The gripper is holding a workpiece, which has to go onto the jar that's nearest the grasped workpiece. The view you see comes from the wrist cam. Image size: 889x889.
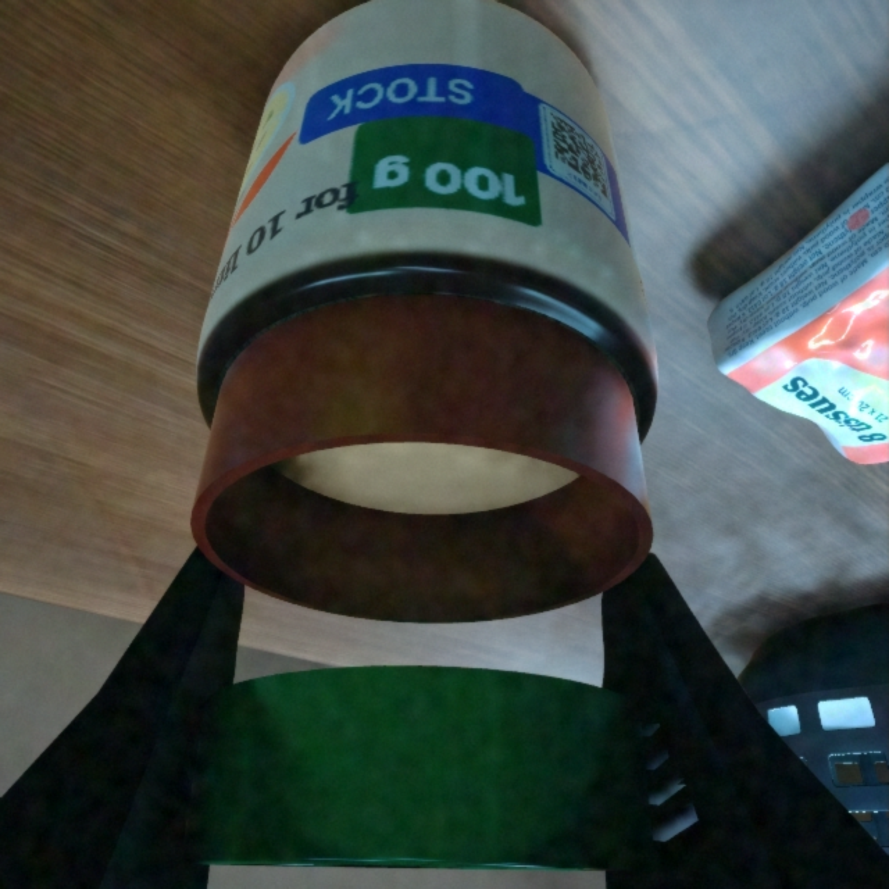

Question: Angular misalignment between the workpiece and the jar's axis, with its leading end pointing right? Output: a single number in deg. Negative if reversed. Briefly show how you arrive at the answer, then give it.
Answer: Leading end at [423, 717]
20 mm back along its center line: [419, 863]
If it were straight, that would be at [419, 863]
The difference has a component of 0.5 px right
At about 6.9 px/mm, that's 0.5 / 6.9 = 0.1 mm
Its tail end leans asin(0.1 / 20) = 0° that way
Final answer: 0

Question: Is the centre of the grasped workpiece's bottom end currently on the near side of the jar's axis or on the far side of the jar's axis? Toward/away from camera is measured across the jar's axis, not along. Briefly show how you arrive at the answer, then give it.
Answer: Leading end at [423, 717], jar at [423, 554]
Gap along the axis ≈ 14.6 mm
Pushed straight on, it lands at [426, 627]
Its miss has a component of 72.2 px to the far side
Scale that way ≈ 2.27 px/mm
Offset = 72.2 / 2.27 = 31.8 mm
Final answer: far side
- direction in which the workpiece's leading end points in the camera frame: [0.01, -0.85, 0.52]
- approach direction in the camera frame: [0.02, -0.85, 0.53]
